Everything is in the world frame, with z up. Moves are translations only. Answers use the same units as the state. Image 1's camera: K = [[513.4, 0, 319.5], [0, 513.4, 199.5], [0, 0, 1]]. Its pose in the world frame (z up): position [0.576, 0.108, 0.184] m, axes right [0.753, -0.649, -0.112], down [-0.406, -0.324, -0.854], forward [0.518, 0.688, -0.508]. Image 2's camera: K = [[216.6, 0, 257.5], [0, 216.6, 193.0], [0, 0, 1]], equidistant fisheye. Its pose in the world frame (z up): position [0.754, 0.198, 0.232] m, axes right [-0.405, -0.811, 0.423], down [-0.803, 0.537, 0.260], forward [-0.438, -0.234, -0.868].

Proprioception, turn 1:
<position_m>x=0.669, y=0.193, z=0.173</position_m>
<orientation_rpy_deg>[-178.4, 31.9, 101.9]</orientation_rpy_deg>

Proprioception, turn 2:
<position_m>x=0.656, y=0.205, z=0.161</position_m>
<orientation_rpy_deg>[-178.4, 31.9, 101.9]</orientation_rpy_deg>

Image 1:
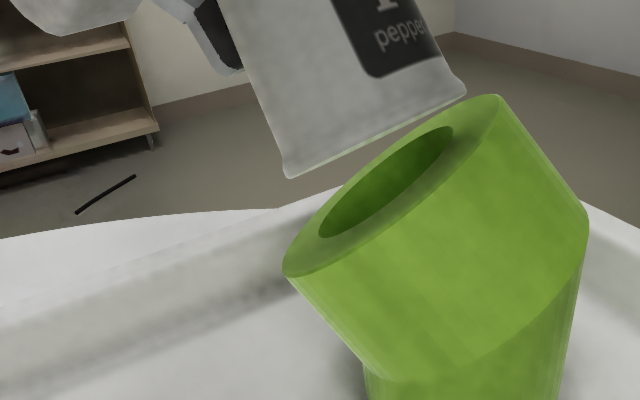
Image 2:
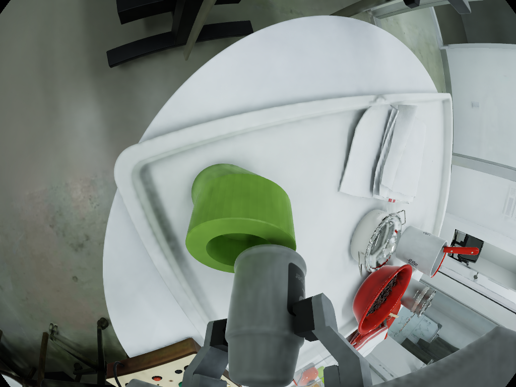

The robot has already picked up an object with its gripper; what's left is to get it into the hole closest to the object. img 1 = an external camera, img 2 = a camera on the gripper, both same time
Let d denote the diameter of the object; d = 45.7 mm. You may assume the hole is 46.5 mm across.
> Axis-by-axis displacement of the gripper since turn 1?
x=-0.013, y=0.012, z=-0.012

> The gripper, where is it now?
x=0.656, y=0.205, z=0.161

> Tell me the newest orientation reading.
[-178.4, 31.9, 101.9]
